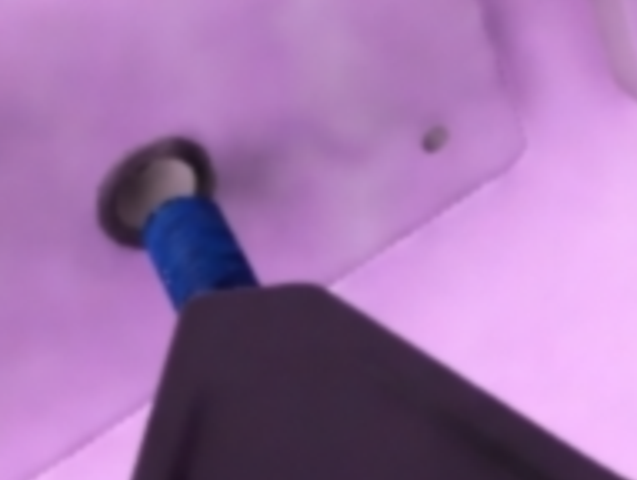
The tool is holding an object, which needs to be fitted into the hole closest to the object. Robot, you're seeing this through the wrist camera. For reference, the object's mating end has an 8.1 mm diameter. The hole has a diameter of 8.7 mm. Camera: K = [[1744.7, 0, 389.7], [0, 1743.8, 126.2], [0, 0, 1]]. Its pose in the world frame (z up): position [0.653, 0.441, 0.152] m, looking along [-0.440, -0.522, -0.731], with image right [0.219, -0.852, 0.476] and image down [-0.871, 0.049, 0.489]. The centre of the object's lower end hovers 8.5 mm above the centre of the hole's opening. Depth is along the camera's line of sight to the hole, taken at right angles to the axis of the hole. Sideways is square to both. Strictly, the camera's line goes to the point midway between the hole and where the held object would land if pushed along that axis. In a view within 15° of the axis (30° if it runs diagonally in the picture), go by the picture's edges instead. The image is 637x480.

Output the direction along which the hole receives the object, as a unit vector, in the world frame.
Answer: [0.00, 0.00, -1.00]

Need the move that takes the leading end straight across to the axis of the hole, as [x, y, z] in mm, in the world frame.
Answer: [-1.8, -1.2, 0.0]

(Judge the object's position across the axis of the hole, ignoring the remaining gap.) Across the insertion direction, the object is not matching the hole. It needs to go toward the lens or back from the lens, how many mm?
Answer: Back from the lens, 2.2 mm.

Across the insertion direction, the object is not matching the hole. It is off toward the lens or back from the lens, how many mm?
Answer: Toward the lens, 2.2 mm.

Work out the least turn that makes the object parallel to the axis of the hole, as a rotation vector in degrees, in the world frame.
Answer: [6, 3, 0]

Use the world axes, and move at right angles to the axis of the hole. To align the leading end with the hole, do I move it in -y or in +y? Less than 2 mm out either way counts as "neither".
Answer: neither
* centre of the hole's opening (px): (157, 196)
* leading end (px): (182, 226)
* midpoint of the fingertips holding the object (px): (276, 345)
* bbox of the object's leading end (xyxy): [141, 191, 222, 259]
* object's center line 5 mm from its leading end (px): (197, 256)
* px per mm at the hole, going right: 10.0
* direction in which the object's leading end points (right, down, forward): [-0.38, -0.53, 0.75]
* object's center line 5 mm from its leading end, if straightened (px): (202, 254)
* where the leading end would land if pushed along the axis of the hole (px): (149, 181)
